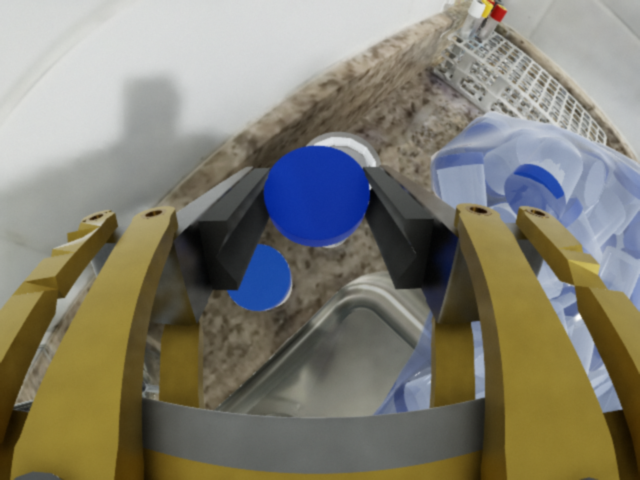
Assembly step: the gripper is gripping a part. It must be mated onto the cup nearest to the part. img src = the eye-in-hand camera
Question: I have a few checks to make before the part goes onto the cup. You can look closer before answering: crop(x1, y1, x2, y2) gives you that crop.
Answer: crop(180, 100, 420, 340)
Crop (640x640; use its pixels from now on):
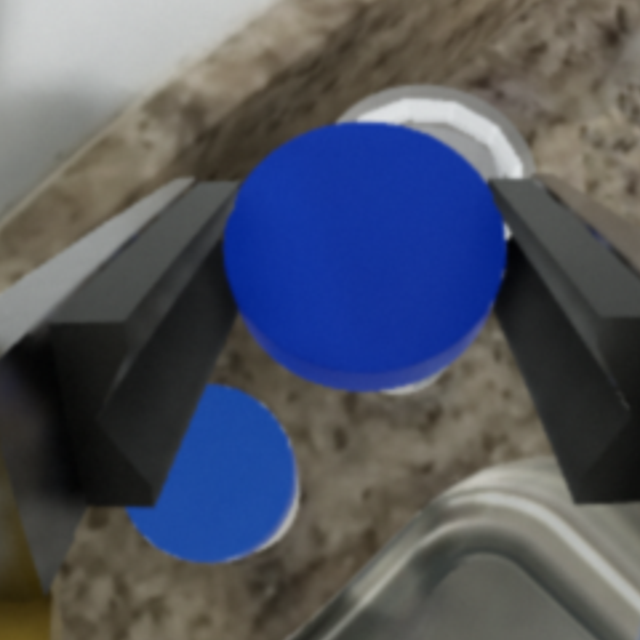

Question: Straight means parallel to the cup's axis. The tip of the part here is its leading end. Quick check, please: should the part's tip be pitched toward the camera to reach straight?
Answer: No

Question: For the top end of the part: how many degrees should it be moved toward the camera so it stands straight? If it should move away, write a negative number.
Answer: +2°

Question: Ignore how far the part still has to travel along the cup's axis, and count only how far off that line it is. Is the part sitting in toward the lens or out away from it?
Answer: in

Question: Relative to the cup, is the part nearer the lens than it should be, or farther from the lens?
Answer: Nearer

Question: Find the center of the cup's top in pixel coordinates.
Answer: (427, 177)

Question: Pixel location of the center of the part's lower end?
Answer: (364, 262)

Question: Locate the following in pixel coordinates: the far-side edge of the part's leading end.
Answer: (377, 152)

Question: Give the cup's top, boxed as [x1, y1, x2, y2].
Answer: [328, 99, 523, 268]

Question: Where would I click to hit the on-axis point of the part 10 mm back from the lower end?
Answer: (365, 235)

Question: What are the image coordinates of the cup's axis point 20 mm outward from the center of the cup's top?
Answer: (436, 122)

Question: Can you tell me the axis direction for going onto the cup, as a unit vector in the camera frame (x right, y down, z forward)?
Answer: [-0.01, 0.25, 0.97]

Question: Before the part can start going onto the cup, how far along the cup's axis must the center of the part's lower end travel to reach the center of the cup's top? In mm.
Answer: 12.7 mm

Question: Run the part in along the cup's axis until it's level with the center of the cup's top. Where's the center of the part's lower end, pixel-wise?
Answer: (364, 289)

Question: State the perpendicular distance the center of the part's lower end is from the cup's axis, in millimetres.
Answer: 27.0 mm
